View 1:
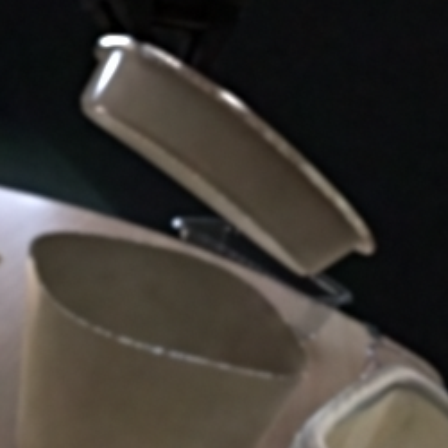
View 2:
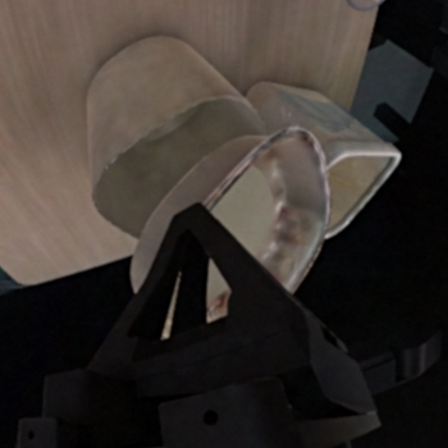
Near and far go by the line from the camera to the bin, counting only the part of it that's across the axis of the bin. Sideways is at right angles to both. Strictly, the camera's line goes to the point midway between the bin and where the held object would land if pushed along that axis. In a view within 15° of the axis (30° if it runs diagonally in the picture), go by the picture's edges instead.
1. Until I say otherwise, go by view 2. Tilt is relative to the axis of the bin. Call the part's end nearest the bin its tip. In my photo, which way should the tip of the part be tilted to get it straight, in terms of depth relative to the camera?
Toward the camera

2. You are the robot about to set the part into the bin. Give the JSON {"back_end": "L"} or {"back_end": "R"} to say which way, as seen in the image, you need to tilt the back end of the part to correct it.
{"back_end": "L"}

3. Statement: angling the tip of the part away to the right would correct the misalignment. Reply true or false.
true

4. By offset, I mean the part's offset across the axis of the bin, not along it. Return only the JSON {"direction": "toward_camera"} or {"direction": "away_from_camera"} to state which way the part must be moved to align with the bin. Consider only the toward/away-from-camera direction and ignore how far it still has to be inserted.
{"direction": "away_from_camera"}

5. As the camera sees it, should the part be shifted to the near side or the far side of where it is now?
the far side
